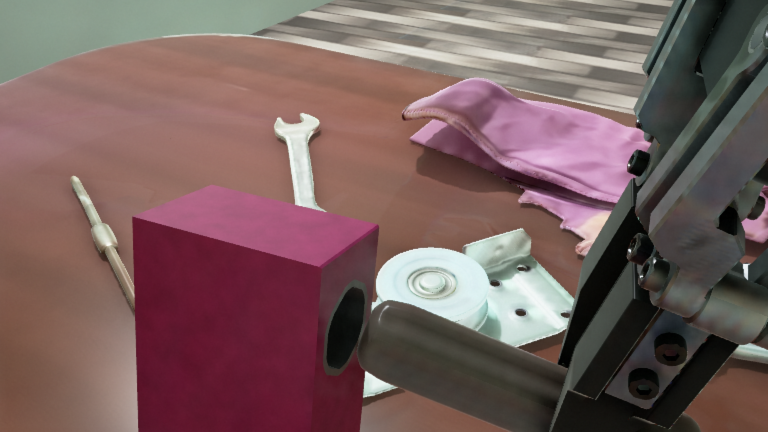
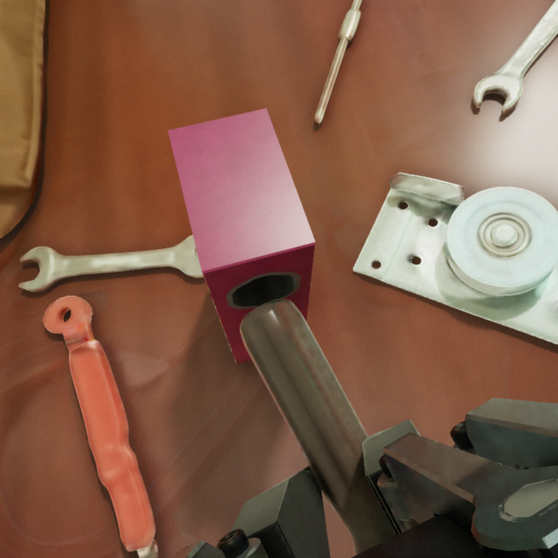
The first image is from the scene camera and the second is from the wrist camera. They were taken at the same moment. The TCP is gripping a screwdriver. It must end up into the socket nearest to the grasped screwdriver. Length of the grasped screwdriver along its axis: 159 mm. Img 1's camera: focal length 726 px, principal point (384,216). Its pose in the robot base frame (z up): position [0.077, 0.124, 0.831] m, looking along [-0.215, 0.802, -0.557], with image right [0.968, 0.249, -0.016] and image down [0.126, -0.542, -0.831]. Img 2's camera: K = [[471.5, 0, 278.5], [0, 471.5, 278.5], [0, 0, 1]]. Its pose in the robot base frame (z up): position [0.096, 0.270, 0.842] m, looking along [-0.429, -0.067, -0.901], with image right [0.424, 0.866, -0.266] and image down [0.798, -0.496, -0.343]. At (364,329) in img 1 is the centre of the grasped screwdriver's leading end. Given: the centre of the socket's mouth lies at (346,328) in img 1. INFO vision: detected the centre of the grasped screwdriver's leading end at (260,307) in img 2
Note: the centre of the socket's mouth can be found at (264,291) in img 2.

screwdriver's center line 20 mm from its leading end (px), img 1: (440,360)
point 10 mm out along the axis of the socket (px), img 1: (382,338)
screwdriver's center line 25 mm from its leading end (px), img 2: (299,379)
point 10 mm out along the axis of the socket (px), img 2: (272,319)
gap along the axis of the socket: 6.1 mm
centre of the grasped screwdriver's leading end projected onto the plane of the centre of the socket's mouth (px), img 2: (255,290)
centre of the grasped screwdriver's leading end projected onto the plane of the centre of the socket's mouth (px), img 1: (342,322)
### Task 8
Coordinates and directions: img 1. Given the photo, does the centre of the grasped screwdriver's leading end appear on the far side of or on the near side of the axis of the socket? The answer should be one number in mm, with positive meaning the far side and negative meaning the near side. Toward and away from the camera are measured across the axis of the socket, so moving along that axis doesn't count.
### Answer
-3.7
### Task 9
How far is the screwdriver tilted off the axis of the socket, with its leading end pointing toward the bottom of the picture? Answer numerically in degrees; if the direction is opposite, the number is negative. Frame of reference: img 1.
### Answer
-5
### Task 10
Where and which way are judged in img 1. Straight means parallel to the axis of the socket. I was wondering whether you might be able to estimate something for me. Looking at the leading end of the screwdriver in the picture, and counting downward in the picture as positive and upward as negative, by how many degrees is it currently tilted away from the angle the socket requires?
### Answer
-5°
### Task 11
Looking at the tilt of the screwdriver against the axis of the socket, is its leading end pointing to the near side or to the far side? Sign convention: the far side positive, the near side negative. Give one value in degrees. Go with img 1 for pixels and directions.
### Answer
-18
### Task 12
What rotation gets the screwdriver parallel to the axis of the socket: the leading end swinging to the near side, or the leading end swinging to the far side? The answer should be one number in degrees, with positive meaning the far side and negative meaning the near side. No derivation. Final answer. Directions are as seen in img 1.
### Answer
18
